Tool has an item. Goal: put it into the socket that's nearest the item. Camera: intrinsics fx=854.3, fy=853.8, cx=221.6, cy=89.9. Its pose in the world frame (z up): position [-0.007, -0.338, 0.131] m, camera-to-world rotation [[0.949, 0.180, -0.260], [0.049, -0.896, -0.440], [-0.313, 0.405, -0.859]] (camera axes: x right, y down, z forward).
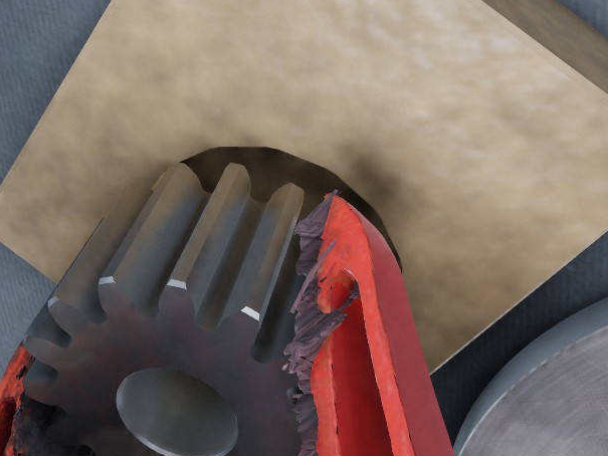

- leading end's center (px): (231, 281)
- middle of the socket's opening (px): (262, 268)
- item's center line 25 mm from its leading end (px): (177, 414)
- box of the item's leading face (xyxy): [99, 160, 375, 388]
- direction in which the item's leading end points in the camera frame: [0.28, -0.46, 0.84]
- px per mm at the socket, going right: 6.4
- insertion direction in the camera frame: [0.31, -0.40, 0.86]
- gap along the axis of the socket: 9.8 mm
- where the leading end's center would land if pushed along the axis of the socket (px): (250, 244)
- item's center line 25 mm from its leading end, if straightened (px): (169, 404)
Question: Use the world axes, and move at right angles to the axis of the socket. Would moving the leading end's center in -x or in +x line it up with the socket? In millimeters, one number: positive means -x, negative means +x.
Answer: -2.3
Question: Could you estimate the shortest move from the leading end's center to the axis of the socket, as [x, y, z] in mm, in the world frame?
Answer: [2.3, -4.0, 0.0]
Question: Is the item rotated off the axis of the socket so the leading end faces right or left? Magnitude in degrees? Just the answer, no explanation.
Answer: left, 3.1°
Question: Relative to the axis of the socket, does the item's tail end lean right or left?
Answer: right
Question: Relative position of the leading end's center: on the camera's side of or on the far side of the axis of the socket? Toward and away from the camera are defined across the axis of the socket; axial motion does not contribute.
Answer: camera's side
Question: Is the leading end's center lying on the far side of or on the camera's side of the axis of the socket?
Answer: camera's side
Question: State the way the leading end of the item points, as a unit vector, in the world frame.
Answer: [-0.04, 0.05, -1.00]
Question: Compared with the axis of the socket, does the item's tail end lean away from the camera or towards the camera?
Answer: away
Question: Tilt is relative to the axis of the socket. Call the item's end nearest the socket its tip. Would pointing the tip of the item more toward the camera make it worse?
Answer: Yes
